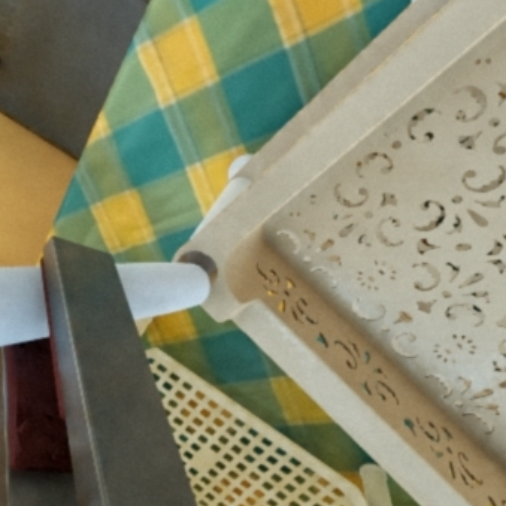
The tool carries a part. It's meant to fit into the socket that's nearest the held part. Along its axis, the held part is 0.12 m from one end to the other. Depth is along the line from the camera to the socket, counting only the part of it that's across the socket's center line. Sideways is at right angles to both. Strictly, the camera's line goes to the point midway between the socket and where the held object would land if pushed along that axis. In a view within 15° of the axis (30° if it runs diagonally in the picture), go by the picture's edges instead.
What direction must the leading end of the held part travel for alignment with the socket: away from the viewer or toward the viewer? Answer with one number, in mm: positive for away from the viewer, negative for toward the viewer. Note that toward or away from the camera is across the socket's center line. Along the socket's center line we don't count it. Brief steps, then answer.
Leading end at [192, 284], socket at [196, 270]
Gap along the axis ≈ 7.7 mm
Pushed straight in, it lands at [196, 275]
Its miss has a component of 4.8 px away from the viewer
Scale that way ≈ 2.31 px/mm
Offset = 4.8 / 2.31 = 2.1 mm
So: -2.1
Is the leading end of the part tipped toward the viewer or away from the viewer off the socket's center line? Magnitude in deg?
Away, 9 deg
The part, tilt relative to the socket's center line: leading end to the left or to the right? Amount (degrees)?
Right, 27 deg
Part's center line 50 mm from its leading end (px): [95, 295]
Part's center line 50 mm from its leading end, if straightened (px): [150, 365]
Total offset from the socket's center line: 2.3 mm
